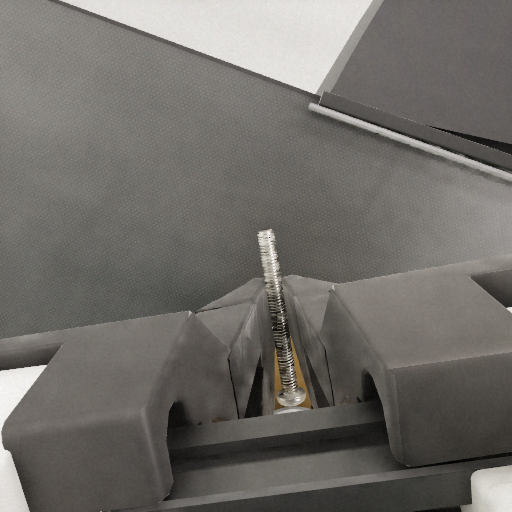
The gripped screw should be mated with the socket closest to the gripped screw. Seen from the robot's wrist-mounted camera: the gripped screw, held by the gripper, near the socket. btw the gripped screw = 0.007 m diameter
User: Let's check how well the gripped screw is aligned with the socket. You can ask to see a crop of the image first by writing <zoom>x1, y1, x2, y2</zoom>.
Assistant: <zoom>190, 280, 410, 500</zoom>
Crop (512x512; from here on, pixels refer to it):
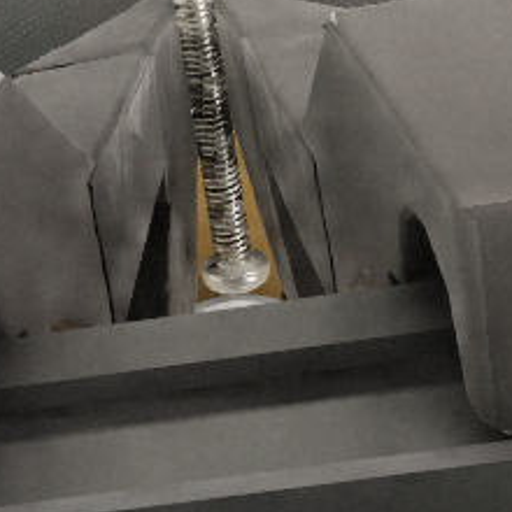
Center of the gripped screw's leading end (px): [238, 286]
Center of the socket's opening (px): [239, 331]
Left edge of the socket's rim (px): [181, 334]
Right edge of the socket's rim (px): [298, 327]
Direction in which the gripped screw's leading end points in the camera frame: [0.16, 0.98, 0.15]
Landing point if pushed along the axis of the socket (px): [239, 301]
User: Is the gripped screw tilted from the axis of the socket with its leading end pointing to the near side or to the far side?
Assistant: Near side
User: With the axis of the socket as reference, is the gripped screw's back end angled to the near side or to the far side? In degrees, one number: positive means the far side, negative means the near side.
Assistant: 5
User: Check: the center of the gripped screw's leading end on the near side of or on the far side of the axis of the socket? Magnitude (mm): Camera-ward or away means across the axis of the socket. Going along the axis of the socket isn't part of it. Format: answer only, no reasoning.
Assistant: Far side, 5.6 mm
